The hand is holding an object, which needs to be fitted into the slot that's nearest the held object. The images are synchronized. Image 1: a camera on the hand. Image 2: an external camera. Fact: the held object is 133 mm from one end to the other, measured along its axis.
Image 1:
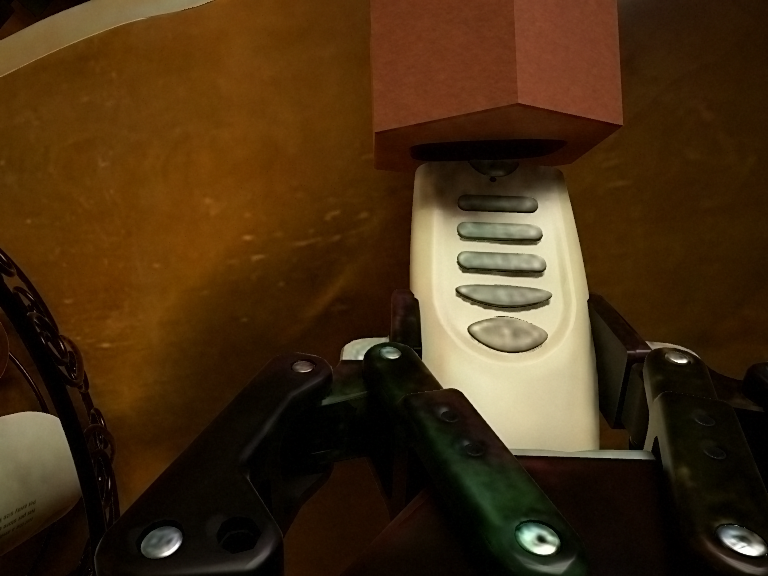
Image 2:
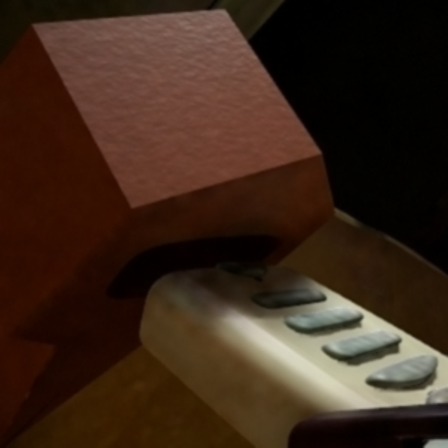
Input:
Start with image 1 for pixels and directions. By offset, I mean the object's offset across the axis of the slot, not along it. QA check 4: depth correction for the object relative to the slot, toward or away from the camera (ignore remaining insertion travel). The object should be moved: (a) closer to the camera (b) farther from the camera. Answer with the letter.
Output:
a
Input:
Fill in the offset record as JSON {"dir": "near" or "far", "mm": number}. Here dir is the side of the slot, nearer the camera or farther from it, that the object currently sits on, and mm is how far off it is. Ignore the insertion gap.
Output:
{"dir": "far", "mm": 0.8}
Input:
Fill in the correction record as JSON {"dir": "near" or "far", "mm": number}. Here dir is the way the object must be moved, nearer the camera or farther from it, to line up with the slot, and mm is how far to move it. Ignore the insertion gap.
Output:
{"dir": "near", "mm": 0.8}
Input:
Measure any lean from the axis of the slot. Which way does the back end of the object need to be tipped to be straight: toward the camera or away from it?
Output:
The back end needs to be tipped away from the camera.
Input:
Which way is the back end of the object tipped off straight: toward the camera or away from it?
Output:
The back end is tipped toward the camera.
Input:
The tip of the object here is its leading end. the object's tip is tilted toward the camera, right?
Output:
no
